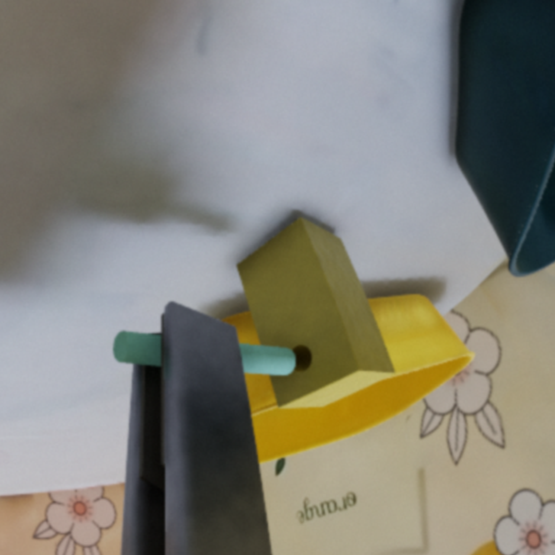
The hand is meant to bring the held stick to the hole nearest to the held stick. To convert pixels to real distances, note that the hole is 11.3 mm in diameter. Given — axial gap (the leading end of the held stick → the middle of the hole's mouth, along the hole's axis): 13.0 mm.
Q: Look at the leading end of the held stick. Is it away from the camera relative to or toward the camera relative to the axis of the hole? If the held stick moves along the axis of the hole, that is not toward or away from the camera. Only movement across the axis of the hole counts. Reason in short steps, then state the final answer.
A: Leading end at [285, 361], hole at [300, 358]
Gap along the axis ≈ 13.0 mm
Pushed straight in, it lands at [303, 363]
Its miss has a component of 4.0 px toward the camera
Scale that way ≈ 1.98 px/mm
Offset = 4.0 / 1.98 = 2.0 mm
Answer: toward

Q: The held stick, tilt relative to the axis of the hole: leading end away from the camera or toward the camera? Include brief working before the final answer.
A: If it were straight, the held stick would be seen about 36° from end-on
It's seen about 40° from end-on
Its back end leans 40 - 36 = 4° away from the camera, so its leading end points toward the camera
Answer: toward

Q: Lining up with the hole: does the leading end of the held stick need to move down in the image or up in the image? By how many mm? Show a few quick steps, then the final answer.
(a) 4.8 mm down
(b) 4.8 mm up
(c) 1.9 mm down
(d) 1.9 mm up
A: Leading end at [285, 361], hole at [300, 358]
Gap along the axis ≈ 13.0 mm
Pushed straight in, it lands at [303, 363]
Its miss has a component of 4.5 px down in the image
Scale that way ≈ 2.42 px/mm
Offset = 4.5 / 2.42 = 1.9 mm
Answer: d

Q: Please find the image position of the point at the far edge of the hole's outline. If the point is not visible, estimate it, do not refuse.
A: [289, 357]

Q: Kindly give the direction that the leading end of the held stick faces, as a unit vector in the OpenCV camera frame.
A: [0.82, 0.15, 0.56]

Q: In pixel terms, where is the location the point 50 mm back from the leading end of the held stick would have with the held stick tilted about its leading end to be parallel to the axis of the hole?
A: [190, 351]
